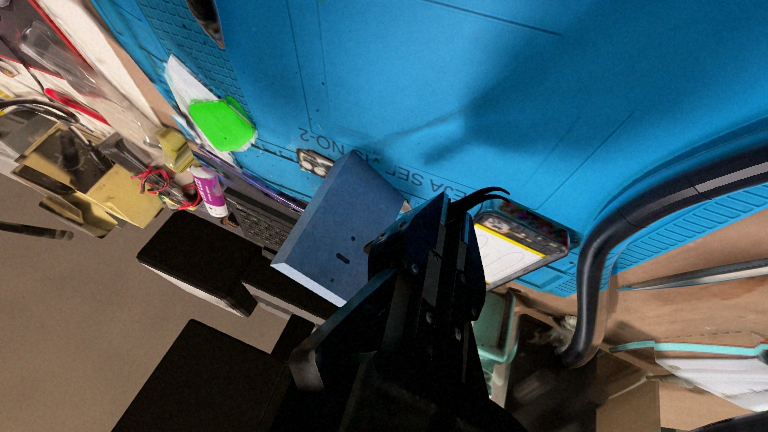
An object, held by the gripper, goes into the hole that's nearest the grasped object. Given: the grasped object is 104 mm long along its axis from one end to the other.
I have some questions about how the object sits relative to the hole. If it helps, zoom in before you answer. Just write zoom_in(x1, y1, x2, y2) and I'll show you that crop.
zoom_in(300, 190, 400, 290)
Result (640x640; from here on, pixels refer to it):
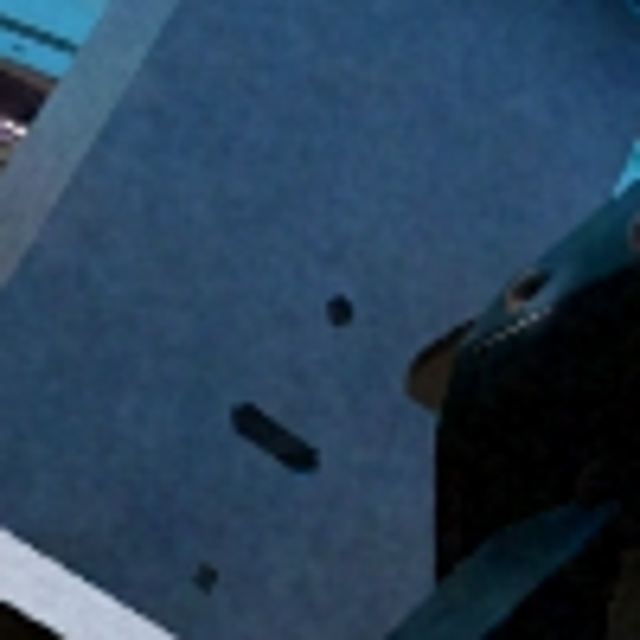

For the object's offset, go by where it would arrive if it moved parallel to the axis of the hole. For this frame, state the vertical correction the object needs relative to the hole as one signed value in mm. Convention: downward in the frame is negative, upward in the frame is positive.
-3 mm

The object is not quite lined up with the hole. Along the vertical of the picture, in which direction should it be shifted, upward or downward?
Downward

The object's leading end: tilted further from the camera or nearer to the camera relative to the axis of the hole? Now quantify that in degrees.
Unclear from this view: probably between 26 deg nearer and 2 deg further. I'd look again from closer, or from another side.

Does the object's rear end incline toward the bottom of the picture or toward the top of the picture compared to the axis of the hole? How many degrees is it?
Unclear from this view: somewhere between 24 deg up and 4 deg down. A closer look or another angle would help.

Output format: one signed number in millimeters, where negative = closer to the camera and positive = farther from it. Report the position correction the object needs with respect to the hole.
-3

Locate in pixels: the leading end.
(421, 395)

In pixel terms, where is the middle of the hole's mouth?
(275, 439)

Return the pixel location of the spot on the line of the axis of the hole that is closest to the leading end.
(405, 422)
